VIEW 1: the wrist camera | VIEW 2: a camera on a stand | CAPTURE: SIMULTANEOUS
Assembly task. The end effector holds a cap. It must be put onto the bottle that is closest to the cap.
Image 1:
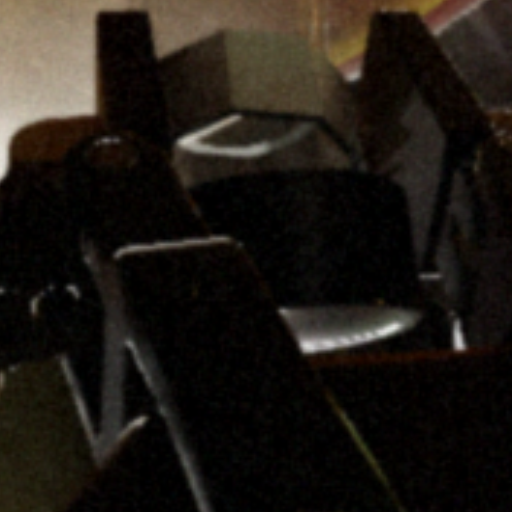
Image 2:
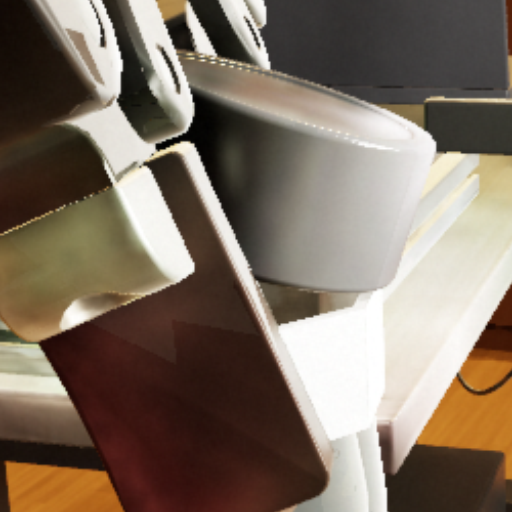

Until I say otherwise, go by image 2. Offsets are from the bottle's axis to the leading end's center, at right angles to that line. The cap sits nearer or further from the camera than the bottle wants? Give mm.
Further, 3 mm.

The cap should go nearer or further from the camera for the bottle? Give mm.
Nearer, 3 mm.

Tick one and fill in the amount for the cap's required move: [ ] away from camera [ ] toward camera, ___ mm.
Toward camera, 3 mm

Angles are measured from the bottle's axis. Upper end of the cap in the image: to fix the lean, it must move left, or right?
left

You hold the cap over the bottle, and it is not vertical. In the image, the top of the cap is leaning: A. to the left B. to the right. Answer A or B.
B

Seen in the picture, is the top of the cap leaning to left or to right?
right
